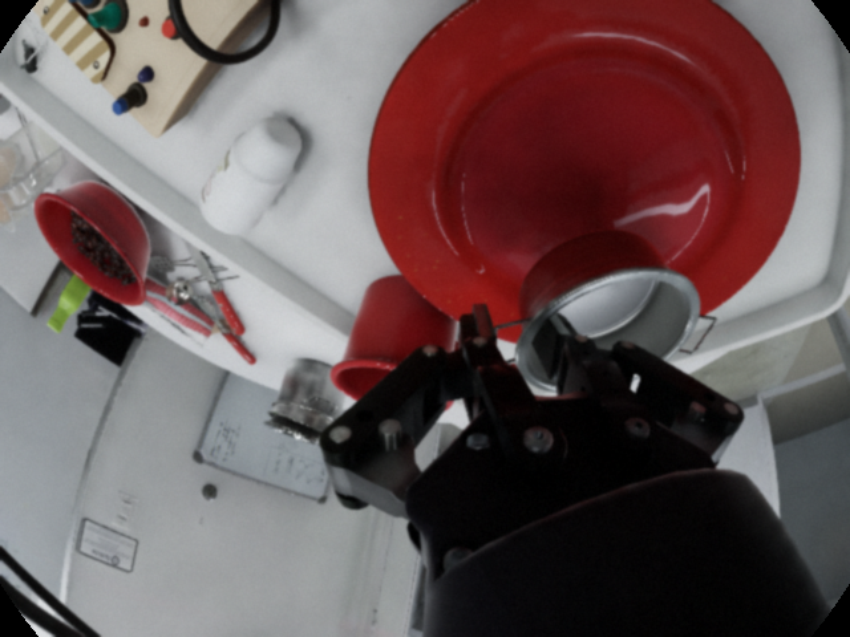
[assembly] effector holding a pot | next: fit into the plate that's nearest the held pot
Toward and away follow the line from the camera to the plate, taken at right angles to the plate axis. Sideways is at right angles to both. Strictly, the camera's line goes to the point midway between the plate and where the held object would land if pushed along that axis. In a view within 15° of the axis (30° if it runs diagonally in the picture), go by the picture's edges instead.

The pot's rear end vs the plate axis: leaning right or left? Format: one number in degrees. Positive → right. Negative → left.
10
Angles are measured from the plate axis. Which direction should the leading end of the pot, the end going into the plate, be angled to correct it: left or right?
right
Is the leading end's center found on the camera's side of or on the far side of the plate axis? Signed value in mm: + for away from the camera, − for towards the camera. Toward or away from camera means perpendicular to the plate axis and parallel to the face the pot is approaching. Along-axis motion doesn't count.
27.7
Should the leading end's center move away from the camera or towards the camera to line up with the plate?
towards
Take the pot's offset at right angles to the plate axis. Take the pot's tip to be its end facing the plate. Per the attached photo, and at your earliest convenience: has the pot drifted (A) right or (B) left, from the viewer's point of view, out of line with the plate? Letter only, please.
B
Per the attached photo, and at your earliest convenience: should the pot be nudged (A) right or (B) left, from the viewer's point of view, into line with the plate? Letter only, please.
A
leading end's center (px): (591, 290)
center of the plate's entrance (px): (614, 218)
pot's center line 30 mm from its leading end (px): (608, 332)
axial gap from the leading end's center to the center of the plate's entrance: 21.5 mm
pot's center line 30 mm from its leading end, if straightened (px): (599, 335)
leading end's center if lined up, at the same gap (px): (623, 245)
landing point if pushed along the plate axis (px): (586, 262)
